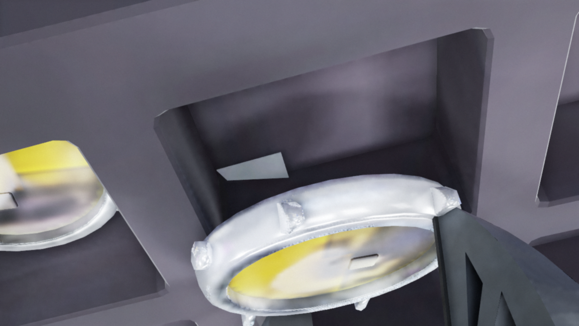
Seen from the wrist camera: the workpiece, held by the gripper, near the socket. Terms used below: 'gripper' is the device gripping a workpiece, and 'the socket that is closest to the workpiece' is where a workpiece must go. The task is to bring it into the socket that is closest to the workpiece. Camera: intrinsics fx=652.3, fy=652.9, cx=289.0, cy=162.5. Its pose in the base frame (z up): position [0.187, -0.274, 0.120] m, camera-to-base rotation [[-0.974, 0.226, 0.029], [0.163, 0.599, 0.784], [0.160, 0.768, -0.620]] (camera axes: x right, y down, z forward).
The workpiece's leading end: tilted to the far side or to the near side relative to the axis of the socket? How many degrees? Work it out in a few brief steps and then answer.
If it were straight, the workpiece would be seen about 58° from end-on
It's seen about 69° from end-on
Its rear end leans 69 - 58 = 11° to the far side, so its leading end points to the near side
So: near side, 11°
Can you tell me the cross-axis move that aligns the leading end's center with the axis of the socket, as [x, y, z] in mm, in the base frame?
[-5.0, -8.9, 0.0]
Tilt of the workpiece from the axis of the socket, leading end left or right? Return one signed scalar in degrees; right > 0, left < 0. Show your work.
Leading end at (325, 234)
10 mm back along its center line: (336, 278)
If it were straight, that would be at (335, 275)
The difference has a component of 0.6 px right
At about 4.9 px/mm, that's 0.6 / 4.9 = 0.1 mm
Its rear end leans asin(0.1 / 10) = 1° that way, so its leading end points left
So: -1
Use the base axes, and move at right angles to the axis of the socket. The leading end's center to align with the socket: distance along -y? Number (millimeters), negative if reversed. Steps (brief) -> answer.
Move right ≈ 5.2 mm, along [-1.00, -0.02, 0.00]
Move to the far side ≈ -8.8 mm, along [-0.02, 1.00, 0.00]
y: 5.2 × -0.02 + -8.8 × 1.0 = -8.9 mm
So: 8.9
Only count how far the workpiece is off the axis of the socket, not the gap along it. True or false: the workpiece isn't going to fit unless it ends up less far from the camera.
True
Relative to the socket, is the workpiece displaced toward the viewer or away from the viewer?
Away from the viewer
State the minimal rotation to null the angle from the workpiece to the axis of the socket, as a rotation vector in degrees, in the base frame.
[11, 1, 0]
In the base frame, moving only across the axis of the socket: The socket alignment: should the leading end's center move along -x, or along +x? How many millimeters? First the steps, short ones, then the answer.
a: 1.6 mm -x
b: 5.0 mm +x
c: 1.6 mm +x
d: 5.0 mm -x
Move right ≈ 5.2 mm, along [-1.00, -0.02, 0.00]
Move to the far side ≈ -8.8 mm, along [-0.02, 1.00, 0.00]
x: 5.2 × -1.0 + -8.8 × -0.02 = -5.0 mm
So: d
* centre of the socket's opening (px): (336, 174)
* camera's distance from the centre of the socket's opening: 13.7 cm
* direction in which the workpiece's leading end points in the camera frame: [-0.20, -0.86, 0.47]
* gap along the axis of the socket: 8.1 mm
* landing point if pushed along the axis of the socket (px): (318, 203)
